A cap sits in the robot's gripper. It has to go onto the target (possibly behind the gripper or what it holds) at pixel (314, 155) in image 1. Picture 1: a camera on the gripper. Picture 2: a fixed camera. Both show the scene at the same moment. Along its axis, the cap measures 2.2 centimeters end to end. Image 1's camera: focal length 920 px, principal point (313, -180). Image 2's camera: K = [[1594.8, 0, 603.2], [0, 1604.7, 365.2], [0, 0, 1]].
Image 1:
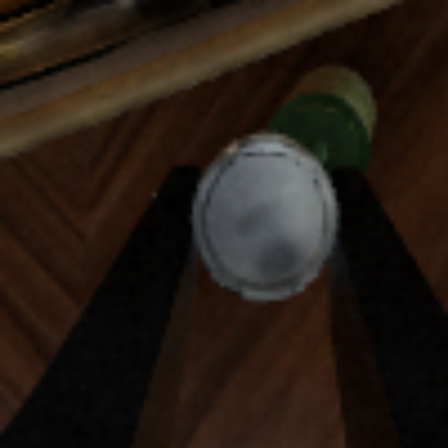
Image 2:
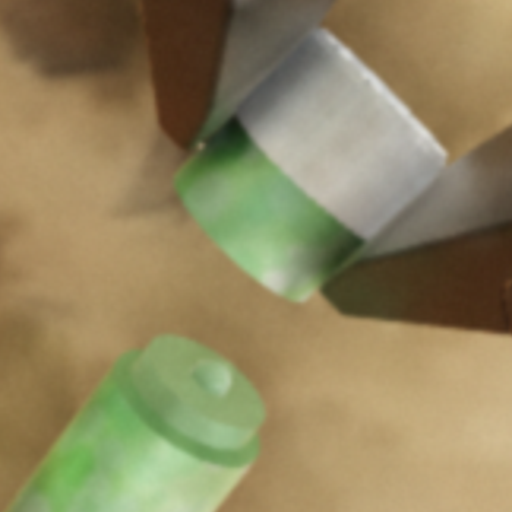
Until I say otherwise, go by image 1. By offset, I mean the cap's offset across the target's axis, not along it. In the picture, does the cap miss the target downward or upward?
It misses downward in the picture.

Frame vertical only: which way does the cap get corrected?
Toward the top

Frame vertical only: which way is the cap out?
Toward the bottom

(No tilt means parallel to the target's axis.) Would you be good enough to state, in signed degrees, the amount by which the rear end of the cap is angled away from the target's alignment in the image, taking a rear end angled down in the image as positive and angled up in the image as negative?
-7°

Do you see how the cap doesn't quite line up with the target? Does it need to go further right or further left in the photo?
It needs to go further right.

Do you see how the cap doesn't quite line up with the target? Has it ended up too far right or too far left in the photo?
It's ended up too far left.

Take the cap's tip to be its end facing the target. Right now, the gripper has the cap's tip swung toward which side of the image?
Left

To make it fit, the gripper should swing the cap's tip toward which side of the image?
Right
